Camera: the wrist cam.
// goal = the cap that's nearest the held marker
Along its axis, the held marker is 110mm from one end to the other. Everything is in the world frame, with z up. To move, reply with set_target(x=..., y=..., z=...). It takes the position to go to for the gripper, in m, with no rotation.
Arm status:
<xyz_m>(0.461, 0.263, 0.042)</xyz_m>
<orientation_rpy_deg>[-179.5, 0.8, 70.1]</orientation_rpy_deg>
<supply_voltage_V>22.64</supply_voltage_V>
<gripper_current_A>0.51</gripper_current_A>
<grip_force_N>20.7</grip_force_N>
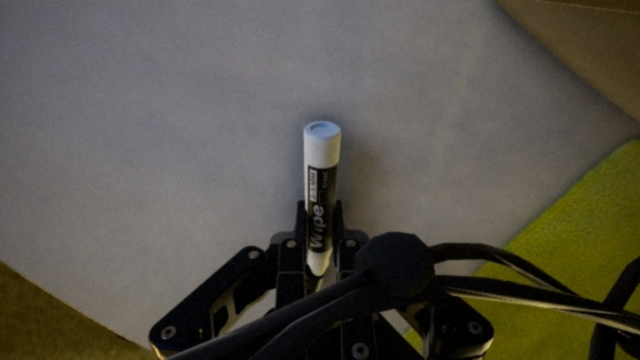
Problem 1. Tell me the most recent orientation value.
[-179.5, 0.8, 70.1]
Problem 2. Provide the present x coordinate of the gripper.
0.461
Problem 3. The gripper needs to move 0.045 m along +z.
set_target(x=0.461, y=0.263, z=0.087)
